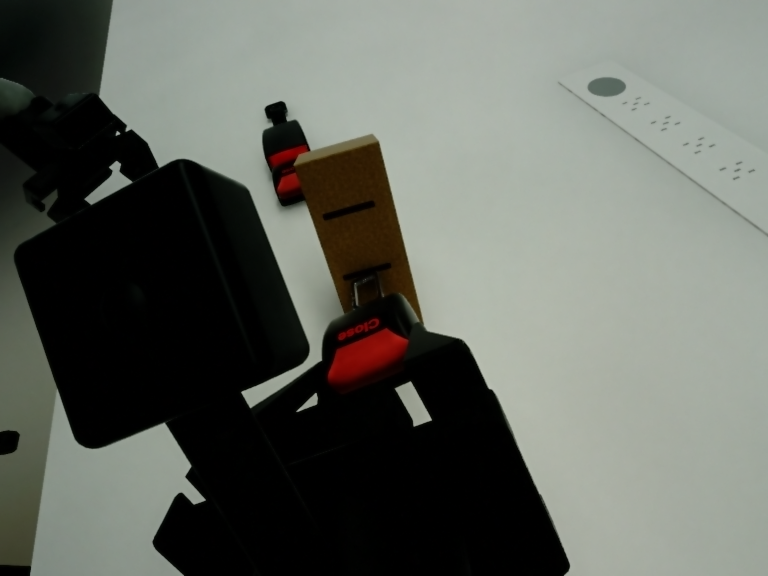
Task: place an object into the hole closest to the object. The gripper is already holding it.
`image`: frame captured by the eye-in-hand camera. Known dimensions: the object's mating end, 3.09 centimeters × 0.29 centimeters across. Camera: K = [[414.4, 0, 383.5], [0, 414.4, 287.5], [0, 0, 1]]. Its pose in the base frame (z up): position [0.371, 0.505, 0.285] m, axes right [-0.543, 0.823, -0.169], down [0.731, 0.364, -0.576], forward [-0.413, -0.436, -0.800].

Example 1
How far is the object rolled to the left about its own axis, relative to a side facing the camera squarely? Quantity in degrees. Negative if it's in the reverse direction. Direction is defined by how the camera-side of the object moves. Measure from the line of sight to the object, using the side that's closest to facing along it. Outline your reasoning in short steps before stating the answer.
Across its leading end, its midline runs from (352, 282) to (377, 270)
Square to the camera, that would run from (350, 278) to (378, 274)
So it's rolled about 20° to the left
So: +20
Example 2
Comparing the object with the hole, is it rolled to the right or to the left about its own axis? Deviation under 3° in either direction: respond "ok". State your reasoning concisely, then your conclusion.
Across its leading end, its midline runs from (352, 282) to (377, 270)
Matched to the hole, that would run from (351, 279) to (377, 272)
So it's rolled about 12° to the left
So: left
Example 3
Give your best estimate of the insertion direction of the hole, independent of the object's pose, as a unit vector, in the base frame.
[-0.62, -0.64, -0.45]
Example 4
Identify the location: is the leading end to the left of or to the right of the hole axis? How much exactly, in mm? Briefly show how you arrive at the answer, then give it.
Leading end at (364, 276), hole at (367, 271)
Gap along the axis ≈ 2.6 mm
Pushed straight in, it lands at (364, 274)
Its miss has a component of 3.3 px to the left
Scale that way ≈ 1.55 px/mm
Offset = 3.3 / 1.55 = 2.1 mm
So: 2.1 mm left
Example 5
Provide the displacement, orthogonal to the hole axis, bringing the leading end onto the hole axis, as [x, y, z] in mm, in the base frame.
[-2.1, 1.1, 1.4]
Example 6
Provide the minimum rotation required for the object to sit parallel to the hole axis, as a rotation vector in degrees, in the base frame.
[7, -8, 2]
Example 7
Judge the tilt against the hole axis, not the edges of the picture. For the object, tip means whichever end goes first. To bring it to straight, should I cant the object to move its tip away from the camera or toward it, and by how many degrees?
Tip away from the camera, 10°
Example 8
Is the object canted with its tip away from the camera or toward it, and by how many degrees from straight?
Tip toward the camera, 10°
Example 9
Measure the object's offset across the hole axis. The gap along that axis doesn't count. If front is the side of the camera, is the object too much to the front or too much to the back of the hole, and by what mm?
Too much to the back, 1.8 mm.
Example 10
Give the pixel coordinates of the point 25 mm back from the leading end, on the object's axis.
(367, 299)
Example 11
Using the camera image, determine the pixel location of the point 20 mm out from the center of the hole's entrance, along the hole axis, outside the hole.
(369, 284)
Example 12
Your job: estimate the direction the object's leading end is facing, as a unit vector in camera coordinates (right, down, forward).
[-0.12, -0.58, 0.80]
